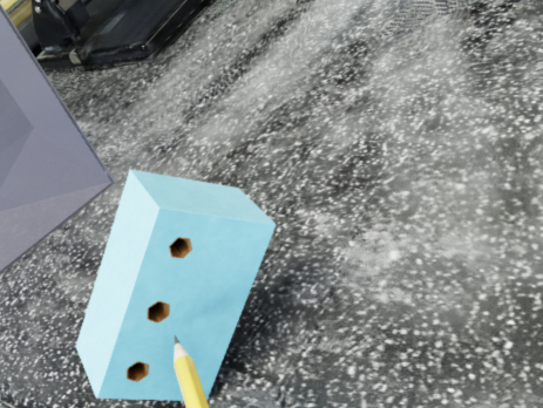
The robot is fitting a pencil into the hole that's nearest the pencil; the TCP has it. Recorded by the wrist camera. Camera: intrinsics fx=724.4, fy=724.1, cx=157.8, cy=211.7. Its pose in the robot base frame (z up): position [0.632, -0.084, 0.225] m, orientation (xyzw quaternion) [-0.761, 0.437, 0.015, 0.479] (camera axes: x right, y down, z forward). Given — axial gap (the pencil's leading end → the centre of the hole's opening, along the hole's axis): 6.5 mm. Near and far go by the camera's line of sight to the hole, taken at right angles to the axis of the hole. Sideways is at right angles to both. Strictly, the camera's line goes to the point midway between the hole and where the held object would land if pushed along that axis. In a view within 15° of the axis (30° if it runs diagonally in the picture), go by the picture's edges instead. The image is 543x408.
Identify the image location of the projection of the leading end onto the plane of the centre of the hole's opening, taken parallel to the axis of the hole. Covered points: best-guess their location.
(168, 325)
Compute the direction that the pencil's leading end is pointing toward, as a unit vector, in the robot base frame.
[0.56, 0.83, -0.02]
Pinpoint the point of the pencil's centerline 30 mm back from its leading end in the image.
(193, 393)
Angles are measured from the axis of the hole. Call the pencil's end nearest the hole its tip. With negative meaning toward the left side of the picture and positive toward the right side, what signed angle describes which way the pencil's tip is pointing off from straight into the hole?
+9.0°
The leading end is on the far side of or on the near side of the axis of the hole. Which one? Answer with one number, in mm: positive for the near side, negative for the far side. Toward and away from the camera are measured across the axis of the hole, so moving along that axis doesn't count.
-8
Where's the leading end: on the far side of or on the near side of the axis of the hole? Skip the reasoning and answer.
far side
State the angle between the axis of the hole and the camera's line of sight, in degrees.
39.4°
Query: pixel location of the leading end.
(174, 335)
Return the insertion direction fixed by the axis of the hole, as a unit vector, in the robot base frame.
[0.42, 0.91, 0.00]
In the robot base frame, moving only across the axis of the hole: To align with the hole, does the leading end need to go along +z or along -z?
+z
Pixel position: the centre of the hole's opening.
(158, 311)
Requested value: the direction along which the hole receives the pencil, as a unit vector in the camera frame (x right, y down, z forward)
[-0.33, -0.43, 0.84]
